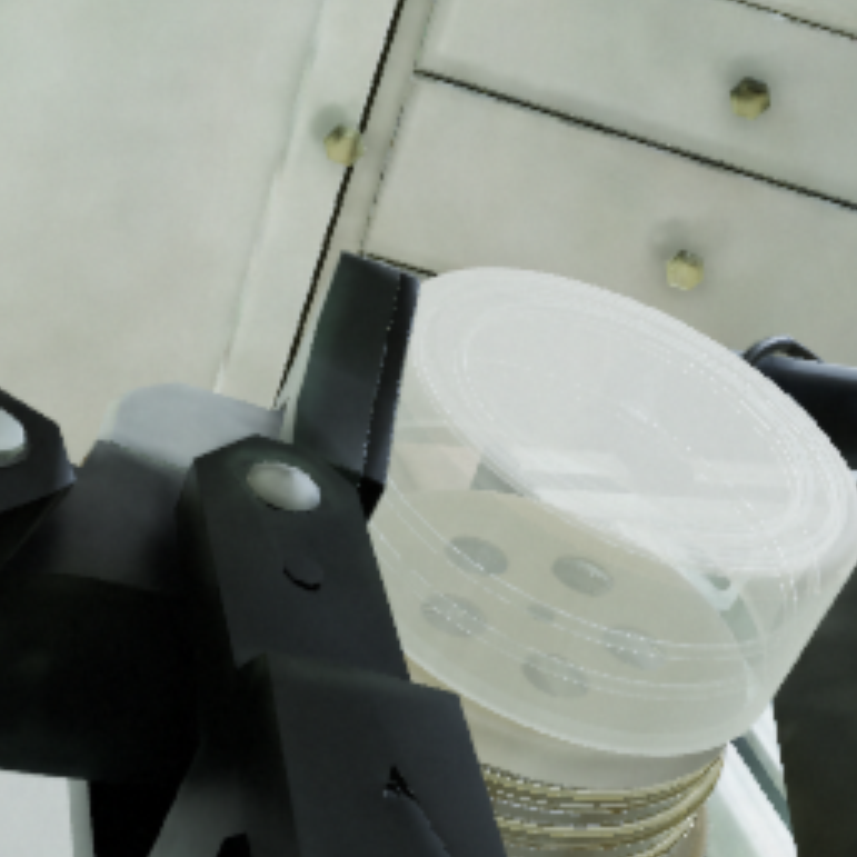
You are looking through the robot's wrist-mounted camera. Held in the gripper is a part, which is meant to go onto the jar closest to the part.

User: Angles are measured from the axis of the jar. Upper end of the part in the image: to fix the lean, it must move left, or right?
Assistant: left

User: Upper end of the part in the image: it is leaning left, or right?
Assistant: right

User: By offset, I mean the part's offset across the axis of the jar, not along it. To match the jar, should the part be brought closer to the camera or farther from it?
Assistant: Farther

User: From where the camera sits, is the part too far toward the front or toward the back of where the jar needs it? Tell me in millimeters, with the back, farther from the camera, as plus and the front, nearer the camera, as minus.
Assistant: -1.6 mm

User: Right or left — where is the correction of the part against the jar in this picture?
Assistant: Right

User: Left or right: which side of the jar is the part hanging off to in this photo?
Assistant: left
